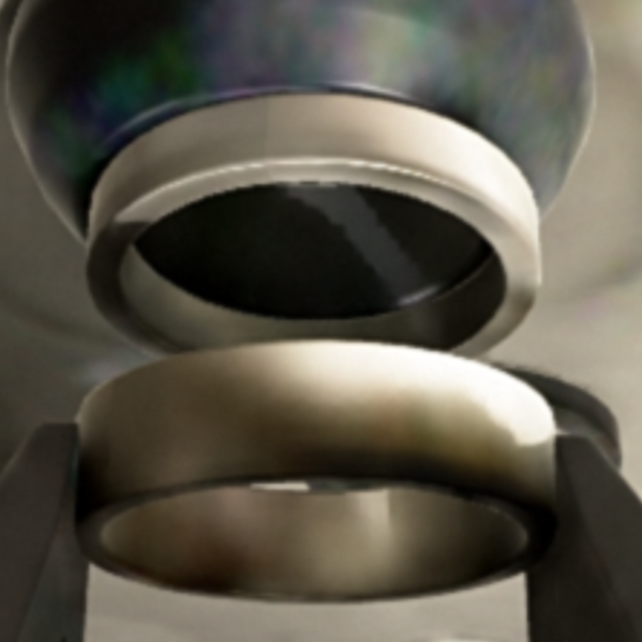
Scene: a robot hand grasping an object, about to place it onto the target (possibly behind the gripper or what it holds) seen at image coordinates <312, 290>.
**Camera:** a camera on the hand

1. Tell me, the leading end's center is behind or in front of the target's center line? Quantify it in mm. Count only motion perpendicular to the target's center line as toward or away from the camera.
3 mm in front
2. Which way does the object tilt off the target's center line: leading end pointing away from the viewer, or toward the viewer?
toward
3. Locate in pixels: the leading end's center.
x=315, y=427
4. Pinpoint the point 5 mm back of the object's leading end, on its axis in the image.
x=315, y=493
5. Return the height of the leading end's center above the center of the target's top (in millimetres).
13
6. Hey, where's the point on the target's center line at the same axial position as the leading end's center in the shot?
x=310, y=444
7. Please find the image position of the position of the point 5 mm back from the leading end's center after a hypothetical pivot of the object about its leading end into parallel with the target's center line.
x=314, y=490
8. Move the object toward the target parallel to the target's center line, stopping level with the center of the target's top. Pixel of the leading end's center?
x=317, y=272
